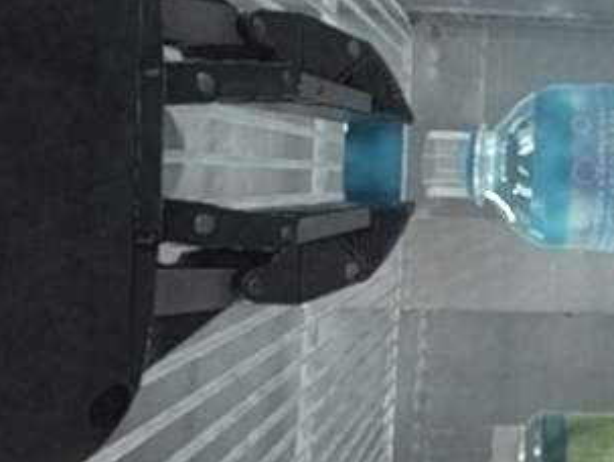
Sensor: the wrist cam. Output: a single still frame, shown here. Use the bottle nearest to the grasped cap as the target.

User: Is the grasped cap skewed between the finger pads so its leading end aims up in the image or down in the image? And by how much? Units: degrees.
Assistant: 0°
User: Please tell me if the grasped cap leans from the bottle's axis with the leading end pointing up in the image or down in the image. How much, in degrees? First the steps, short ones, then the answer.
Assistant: Leading end at (402, 162)
20 mm back along its center line: (346, 161)
If it were straight, that would be at (350, 160)
The difference has a component of 1.2 px down in the image
At about 2.63 px/mm, that's 1.2 / 2.63 = 0.5 mm
Its back end leans asin(0.5 / 20) = 1° that way, so its leading end points up in the image
Answer: 1° up
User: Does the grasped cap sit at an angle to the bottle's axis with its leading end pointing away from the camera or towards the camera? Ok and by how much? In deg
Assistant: 17° away
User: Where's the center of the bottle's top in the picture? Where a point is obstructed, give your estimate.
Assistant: (429, 163)
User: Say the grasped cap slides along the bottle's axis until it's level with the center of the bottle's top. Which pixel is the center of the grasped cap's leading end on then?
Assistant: (427, 163)
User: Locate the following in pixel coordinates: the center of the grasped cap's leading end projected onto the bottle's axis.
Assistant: (404, 162)
